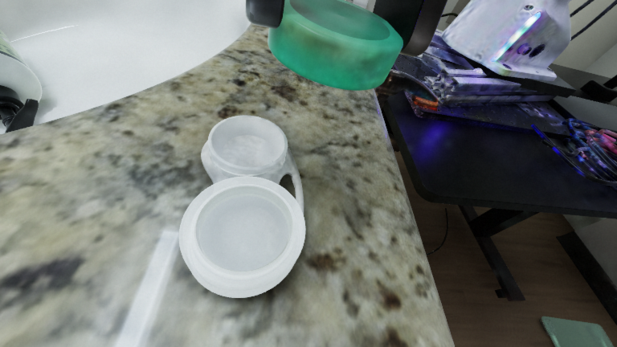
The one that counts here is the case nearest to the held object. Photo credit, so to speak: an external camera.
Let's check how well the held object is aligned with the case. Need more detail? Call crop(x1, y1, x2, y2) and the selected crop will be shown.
crop(170, 0, 430, 260)
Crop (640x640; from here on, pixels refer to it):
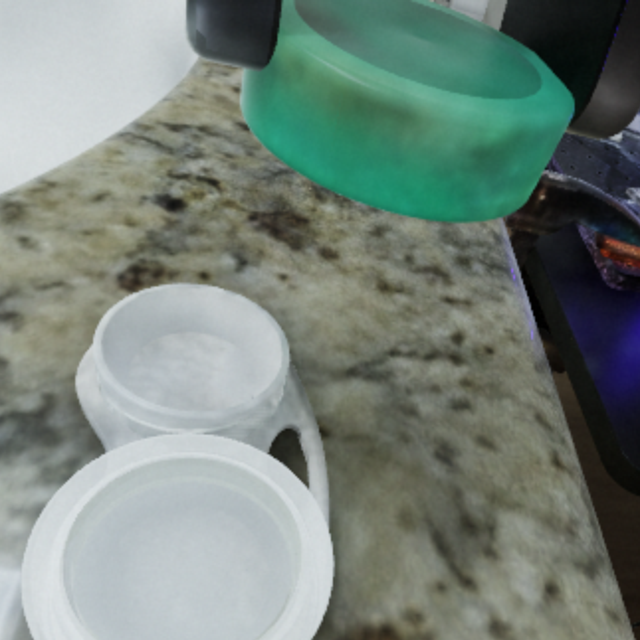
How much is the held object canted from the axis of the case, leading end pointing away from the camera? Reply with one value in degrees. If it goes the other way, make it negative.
-1
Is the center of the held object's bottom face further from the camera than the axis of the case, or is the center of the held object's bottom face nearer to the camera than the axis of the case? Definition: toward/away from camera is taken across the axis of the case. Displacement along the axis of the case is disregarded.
Further
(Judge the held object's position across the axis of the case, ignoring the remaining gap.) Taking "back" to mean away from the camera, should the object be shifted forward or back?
forward
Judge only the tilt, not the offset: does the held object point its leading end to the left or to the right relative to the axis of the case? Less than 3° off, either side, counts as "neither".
neither
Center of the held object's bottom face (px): (390, 137)
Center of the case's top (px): (195, 343)
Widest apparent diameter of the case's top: 198 px
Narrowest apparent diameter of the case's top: 134 px
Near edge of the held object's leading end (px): (397, 216)
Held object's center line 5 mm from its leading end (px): (406, 85)
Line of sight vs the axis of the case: 46°
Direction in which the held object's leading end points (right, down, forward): [-0.24, 0.62, 0.75]
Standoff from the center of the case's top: 33.0 mm
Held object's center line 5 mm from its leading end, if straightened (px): (405, 85)
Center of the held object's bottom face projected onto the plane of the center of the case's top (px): (326, 361)
